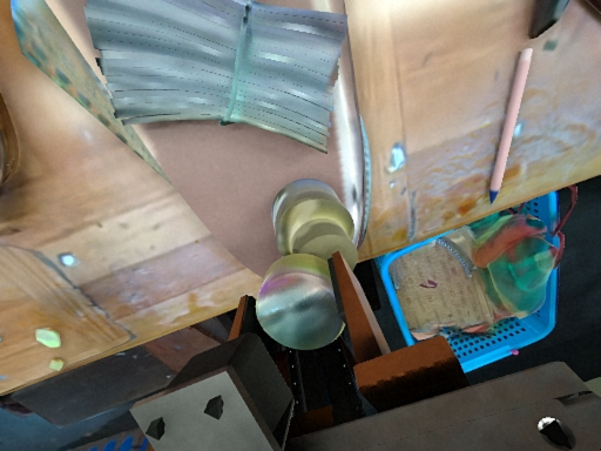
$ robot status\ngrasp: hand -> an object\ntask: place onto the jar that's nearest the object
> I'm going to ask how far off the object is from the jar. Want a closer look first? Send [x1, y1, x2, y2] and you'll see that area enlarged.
[190, 190, 380, 380]
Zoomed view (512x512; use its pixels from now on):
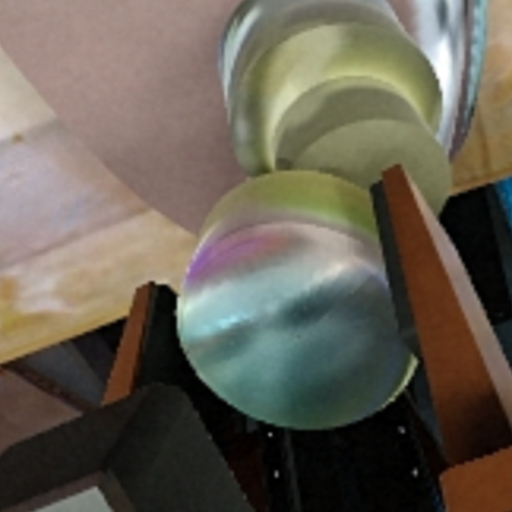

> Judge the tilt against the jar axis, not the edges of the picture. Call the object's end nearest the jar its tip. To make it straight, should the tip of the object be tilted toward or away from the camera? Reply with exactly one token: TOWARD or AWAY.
TOWARD

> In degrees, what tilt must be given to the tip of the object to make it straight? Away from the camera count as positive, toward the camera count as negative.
-11.6°

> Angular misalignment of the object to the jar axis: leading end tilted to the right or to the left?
right

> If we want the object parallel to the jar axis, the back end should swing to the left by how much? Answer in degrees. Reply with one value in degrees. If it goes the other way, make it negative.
-10.3

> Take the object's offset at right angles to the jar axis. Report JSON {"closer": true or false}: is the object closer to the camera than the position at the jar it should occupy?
{"closer": false}

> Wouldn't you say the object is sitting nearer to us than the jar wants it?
No

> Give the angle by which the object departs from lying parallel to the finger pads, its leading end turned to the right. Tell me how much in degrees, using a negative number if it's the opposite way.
-0.2
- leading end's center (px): (305, 269)
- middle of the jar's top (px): (368, 192)
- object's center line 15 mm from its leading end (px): (299, 313)
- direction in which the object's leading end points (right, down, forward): [0.08, -0.33, 0.94]
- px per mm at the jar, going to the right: 4.5
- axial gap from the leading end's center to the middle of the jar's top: 8 mm
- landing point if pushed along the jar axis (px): (299, 245)
